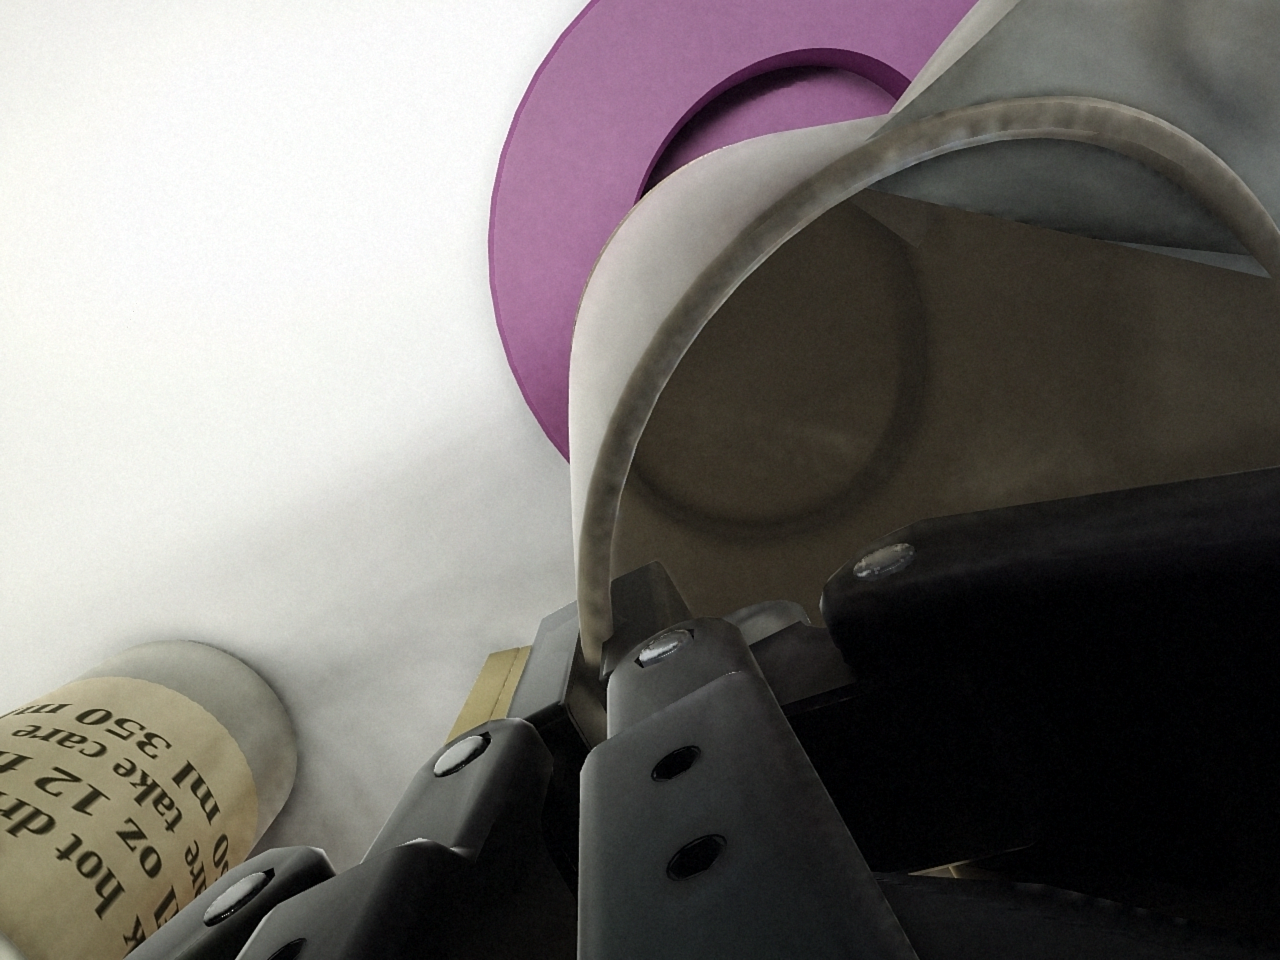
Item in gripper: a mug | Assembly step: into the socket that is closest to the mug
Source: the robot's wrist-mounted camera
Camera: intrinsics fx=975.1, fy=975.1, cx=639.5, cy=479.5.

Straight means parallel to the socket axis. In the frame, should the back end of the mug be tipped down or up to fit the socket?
up
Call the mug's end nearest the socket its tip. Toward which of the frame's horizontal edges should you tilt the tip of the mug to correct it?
Toward the bottom edge
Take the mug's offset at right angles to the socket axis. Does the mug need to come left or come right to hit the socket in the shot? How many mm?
Right, 12.2 mm
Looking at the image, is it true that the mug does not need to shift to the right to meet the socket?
No
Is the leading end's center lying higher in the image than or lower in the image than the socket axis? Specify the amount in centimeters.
1.98 cm lower
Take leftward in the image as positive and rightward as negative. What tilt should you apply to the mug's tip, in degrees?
-8°
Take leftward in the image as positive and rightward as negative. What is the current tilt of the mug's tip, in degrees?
8°
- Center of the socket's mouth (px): [809, 258]
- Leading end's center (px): [763, 357]
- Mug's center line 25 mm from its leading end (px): [795, 386]
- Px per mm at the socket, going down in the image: 4.6
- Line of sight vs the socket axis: 8 degrees
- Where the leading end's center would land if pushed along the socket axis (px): [753, 347]
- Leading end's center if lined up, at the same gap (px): [828, 257]
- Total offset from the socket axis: 2.32 cm
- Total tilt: 10 degrees
